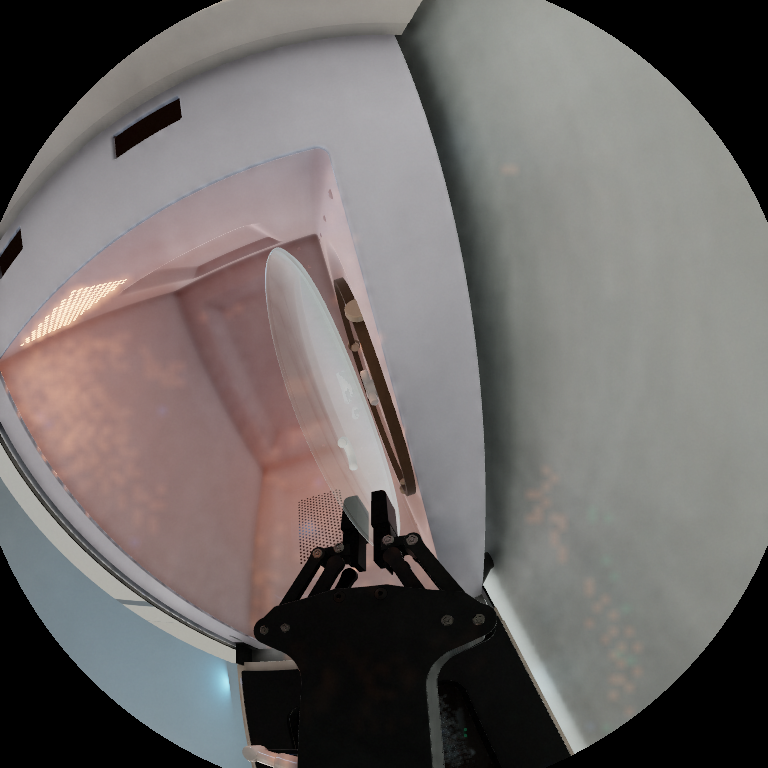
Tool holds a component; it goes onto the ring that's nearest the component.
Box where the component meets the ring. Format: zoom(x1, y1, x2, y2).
zoom(140, 150, 560, 570)
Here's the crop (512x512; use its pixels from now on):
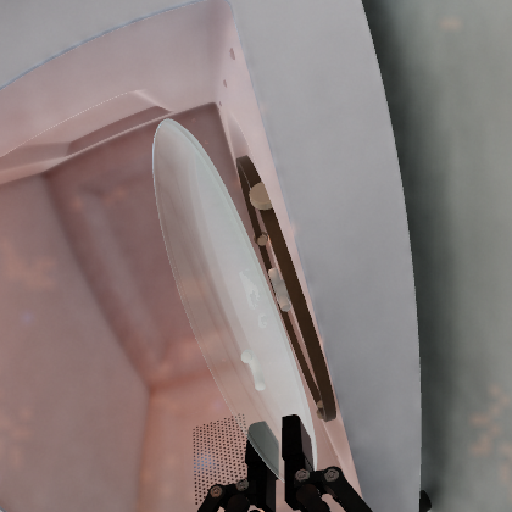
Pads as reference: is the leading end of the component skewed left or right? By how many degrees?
Right, 81°
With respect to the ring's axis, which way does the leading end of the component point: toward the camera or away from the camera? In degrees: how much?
Toward, 6°
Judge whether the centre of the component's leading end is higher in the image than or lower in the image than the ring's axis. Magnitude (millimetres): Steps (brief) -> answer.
Leading end at (260, 296), ring at (277, 291)
Gap along the axis ≈ 12.0 mm
Pushed straight on, it lands at (277, 290)
Its miss has a component of 0.9 px up in the image
Scale that way ≈ 1.53 px/mm
Offset = 0.9 / 1.53 = 0.6 mm
=> Higher, 0.6 mm
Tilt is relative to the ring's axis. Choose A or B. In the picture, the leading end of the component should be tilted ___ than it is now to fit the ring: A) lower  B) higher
A
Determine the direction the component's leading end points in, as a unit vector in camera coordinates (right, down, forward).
[0.93, -0.36, 0.01]
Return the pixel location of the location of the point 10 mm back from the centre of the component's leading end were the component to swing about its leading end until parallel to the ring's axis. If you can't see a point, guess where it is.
(245, 301)
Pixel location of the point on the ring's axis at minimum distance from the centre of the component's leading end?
(260, 297)
